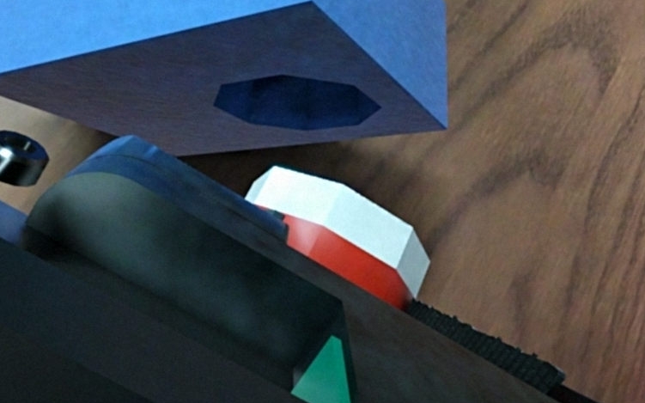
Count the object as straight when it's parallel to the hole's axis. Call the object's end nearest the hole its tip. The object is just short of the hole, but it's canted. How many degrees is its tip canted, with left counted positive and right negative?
-23°
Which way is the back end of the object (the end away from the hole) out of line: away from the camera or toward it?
Toward it
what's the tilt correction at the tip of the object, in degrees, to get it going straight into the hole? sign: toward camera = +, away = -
+10°
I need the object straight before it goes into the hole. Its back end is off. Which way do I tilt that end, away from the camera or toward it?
Away from the camera.
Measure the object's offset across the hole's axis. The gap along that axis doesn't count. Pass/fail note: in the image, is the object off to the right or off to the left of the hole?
Off to the right
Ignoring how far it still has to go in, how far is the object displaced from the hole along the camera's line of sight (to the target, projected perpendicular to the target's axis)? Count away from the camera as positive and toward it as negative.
-13 mm
